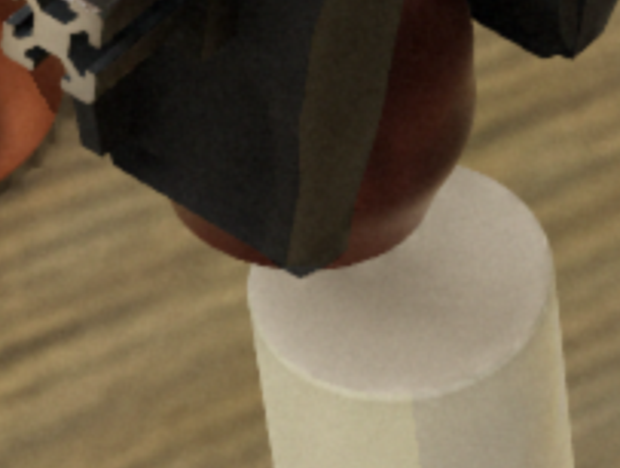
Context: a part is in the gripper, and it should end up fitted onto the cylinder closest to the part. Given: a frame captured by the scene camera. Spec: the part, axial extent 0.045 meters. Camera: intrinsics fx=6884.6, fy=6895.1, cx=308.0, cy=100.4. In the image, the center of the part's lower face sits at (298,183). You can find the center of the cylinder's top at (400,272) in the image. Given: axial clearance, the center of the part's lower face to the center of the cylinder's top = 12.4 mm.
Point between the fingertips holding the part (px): (345,108)
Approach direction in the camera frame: [0.09, 0.64, 0.76]
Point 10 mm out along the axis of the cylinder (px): (391,206)
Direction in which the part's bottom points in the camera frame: [-0.04, 0.77, 0.64]
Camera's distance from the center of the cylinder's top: 65.9 cm
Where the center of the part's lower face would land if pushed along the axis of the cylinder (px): (310,265)

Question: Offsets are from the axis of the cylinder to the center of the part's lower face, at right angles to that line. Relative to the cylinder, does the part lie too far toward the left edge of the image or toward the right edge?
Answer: It lies too far toward the left edge.

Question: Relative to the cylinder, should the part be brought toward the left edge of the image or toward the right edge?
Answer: It should be brought toward the right edge.

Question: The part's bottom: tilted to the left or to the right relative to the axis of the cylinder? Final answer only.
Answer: Left

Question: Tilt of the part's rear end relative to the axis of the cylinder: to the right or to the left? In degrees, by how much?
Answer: 8° right

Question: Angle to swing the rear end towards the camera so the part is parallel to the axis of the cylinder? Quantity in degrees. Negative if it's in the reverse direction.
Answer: +9
